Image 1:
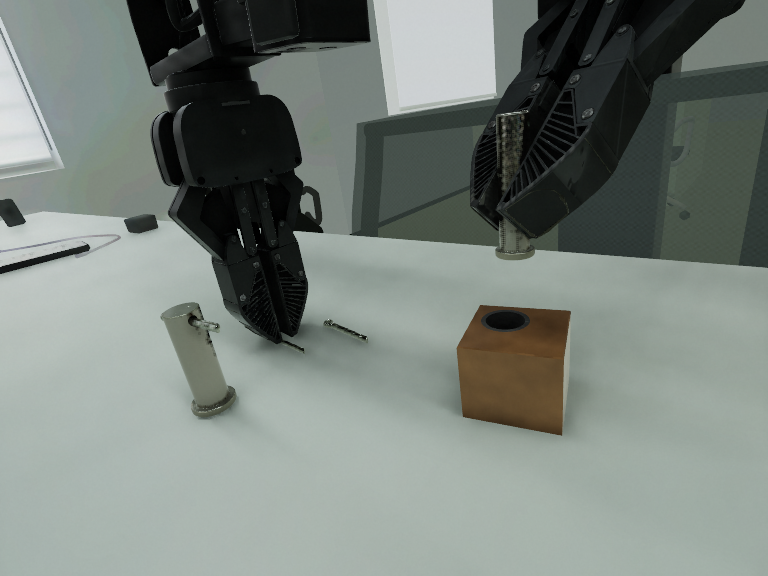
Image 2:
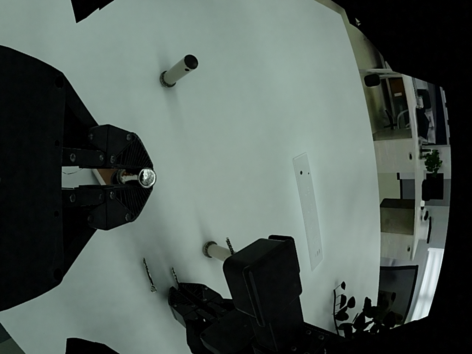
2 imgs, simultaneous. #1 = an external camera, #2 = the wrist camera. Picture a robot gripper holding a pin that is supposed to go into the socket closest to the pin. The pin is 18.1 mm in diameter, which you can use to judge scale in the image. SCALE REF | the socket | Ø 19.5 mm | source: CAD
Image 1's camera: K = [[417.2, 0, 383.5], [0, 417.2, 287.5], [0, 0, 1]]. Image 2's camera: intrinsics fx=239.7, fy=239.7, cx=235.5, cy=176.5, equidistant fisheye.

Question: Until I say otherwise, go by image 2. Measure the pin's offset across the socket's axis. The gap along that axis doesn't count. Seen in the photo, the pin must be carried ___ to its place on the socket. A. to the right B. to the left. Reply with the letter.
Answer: A

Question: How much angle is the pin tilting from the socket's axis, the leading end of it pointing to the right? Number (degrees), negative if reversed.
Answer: +2

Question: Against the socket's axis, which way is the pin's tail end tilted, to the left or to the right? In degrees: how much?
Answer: 2° left

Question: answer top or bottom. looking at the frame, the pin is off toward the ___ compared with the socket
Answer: top

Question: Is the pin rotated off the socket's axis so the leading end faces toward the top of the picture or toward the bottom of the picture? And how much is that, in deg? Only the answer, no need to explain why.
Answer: 1° up
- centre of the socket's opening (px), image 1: [505, 320]
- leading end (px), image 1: [514, 255]
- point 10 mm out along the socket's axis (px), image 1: [504, 302]
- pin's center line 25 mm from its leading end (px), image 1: [513, 202]
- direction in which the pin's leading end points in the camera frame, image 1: [0.13, 0.93, 0.35]
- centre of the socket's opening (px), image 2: [121, 180]
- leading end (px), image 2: [126, 176]
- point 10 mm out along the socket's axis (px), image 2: [123, 180]
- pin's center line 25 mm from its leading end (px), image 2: [132, 177]
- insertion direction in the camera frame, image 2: [-0.66, 0.00, 0.75]
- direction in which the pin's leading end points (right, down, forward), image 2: [-0.63, -0.01, 0.78]
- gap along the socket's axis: 35.1 mm
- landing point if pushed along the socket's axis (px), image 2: [117, 176]
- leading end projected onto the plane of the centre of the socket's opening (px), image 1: [516, 320]

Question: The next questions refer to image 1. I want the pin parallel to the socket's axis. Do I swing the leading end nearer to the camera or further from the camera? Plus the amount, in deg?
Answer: 2° further

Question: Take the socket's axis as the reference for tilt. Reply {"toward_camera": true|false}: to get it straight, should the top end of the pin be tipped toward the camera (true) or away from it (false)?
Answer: {"toward_camera": true}
